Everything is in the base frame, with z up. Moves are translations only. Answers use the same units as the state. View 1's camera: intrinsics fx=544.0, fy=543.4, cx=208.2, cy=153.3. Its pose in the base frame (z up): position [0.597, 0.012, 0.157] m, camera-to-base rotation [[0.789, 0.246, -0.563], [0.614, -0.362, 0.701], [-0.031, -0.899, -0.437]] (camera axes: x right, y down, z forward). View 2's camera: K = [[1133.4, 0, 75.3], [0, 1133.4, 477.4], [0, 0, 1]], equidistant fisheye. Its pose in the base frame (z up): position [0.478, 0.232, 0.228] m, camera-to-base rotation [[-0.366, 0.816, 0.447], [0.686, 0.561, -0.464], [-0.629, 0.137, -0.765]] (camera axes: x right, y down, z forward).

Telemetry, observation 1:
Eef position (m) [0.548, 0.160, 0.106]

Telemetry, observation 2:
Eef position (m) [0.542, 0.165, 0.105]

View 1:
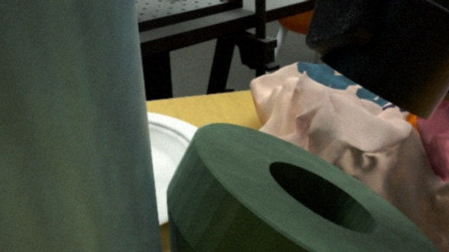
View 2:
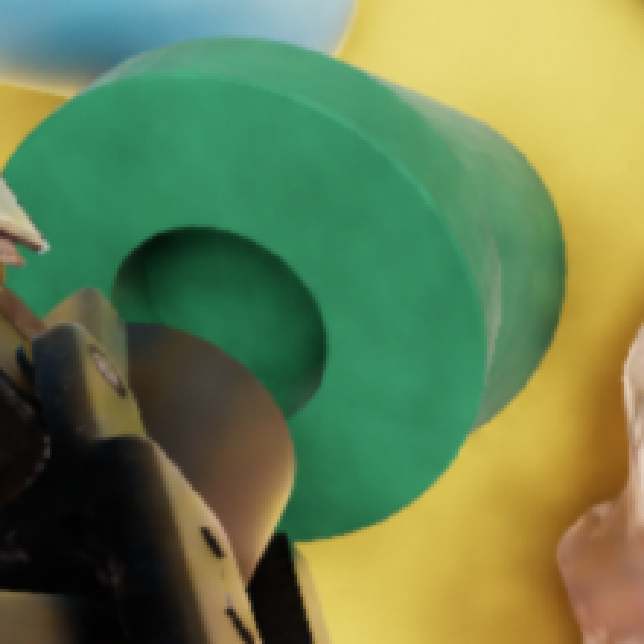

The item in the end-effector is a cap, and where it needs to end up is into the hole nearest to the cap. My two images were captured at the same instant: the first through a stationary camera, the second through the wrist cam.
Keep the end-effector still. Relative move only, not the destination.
[0.000, 0.000, 0.000]

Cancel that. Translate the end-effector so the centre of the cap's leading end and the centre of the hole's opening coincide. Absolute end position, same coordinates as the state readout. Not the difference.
[0.536, 0.148, 0.073]
